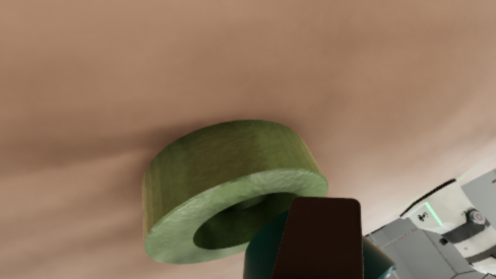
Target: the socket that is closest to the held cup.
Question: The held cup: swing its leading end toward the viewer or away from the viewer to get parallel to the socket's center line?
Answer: toward
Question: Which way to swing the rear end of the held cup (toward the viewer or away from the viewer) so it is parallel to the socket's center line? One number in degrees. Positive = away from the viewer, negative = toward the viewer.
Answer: 10
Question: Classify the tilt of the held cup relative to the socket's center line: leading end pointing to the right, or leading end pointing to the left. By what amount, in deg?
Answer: 10 deg left
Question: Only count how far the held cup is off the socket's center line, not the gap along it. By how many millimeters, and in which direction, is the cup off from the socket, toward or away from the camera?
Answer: 5.7 mm toward the camera
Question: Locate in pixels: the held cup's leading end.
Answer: (285, 235)
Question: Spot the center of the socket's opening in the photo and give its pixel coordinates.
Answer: (254, 222)
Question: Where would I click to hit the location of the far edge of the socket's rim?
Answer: (261, 237)
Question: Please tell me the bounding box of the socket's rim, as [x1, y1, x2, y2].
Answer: [193, 191, 302, 249]
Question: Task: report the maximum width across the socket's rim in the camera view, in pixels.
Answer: 117
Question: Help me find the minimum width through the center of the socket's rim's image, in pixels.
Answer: 41
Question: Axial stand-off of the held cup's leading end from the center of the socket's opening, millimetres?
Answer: 15.5 mm
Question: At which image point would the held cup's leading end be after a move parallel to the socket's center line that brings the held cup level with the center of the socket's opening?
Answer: (275, 209)
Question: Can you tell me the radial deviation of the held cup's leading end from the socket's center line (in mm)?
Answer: 14.2
